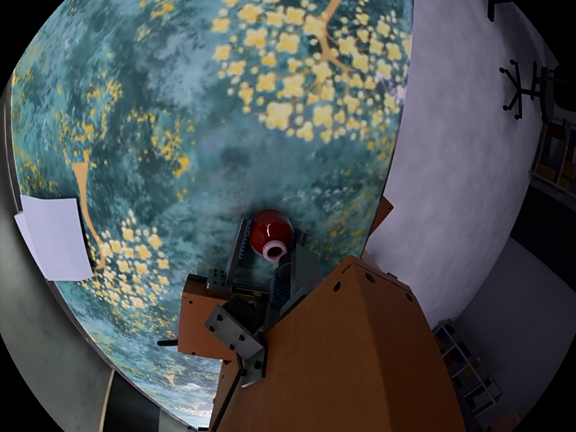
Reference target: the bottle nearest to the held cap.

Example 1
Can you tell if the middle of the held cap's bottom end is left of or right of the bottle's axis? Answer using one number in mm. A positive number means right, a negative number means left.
12

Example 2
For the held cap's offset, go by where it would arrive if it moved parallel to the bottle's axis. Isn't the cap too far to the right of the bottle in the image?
Yes

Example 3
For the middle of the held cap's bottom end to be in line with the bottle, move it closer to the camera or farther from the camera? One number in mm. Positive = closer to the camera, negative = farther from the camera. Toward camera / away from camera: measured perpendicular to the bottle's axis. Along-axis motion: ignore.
11

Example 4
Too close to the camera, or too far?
Too far.
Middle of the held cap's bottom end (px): (292, 263)
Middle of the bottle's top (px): (275, 253)
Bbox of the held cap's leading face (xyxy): [278, 252, 306, 274]
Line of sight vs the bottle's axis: 37.7°
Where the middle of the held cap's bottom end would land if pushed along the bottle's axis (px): (290, 258)
